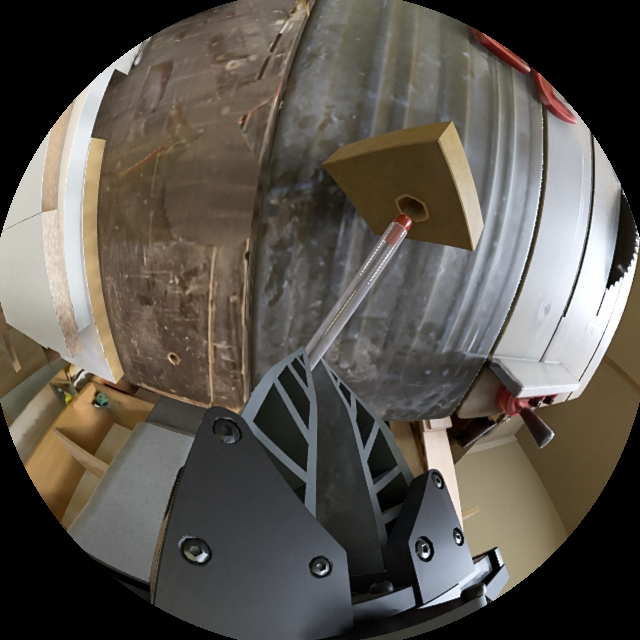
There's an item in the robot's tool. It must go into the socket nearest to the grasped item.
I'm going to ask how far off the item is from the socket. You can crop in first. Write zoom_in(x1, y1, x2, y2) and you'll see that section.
zoom_in(350, 160, 470, 280)
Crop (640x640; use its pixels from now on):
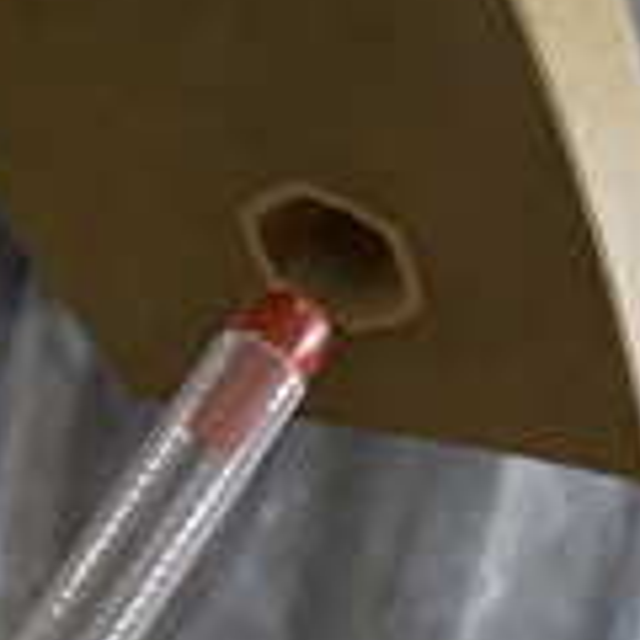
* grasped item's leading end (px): (299, 306)
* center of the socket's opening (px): (330, 259)
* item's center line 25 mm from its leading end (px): (126, 563)
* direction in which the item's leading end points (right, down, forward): [0.56, -0.81, -0.16]
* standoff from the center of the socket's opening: 0.0077 m
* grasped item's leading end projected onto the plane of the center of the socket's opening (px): (339, 244)
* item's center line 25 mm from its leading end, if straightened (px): (139, 547)
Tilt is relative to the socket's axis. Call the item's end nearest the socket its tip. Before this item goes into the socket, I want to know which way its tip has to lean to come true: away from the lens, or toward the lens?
Away from the lens
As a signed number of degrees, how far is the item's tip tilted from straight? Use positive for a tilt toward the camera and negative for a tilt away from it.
+12°
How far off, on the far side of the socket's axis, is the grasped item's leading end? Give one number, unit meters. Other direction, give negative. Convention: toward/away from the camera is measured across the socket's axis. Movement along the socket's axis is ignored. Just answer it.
-0.0023
